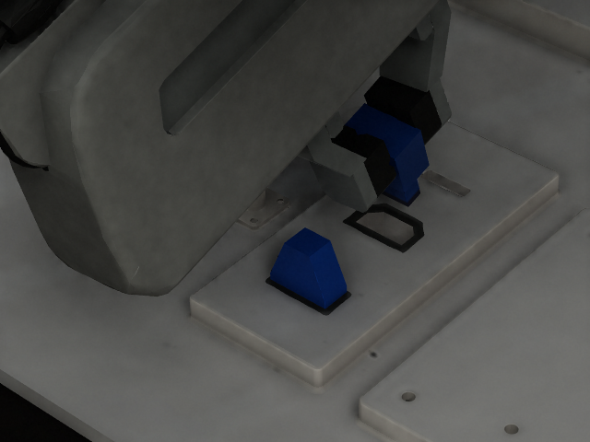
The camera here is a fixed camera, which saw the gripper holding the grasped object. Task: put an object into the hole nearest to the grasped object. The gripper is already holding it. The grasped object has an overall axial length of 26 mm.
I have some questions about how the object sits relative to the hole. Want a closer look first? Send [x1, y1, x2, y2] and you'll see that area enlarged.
[290, 90, 500, 300]
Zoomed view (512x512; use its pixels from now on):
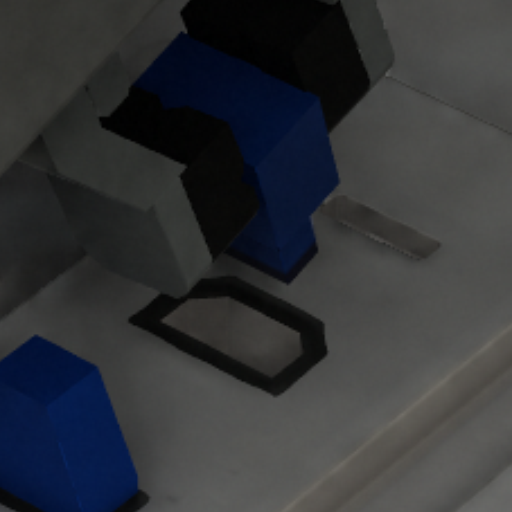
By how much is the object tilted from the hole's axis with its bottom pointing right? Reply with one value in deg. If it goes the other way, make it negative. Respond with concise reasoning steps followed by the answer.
Bottom at (255, 235)
20 mm back along its center line: (226, 130)
If it were straight, that would be at (256, 103)
The difference has a component of 29.1 px left
At about 8.45 px/mm, that's 29.1 / 8.45 = 3.4 mm
Its back end leans asin(3.4 / 20) = 10° that way, so its bottom points right
Answer: 10
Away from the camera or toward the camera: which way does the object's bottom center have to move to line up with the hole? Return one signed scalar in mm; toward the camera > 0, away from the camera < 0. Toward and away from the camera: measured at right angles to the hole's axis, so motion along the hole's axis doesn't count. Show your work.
Bottom at (255, 235), hole at (239, 328)
Gap along the axis ≈ 15.8 mm
Pushed straight in, it lands at (255, 336)
Its miss has a component of 7.3 px toward the camera
Scale that way ≈ 5.1 px/mm
Offset = 7.3 / 5.1 = 1.4 mm
Answer: -1.4
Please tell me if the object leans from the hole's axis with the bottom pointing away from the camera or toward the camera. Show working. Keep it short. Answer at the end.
If it were straight, the object would be seen about 52° from end-on
It's seen about 40° from end-on
Its back end leans 52 - 40 = 12° toward the camera, so its bottom points away from the camera
Answer: away
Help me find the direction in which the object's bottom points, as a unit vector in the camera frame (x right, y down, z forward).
[0.21, 0.61, 0.77]
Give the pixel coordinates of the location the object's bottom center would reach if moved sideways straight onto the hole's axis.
(239, 228)
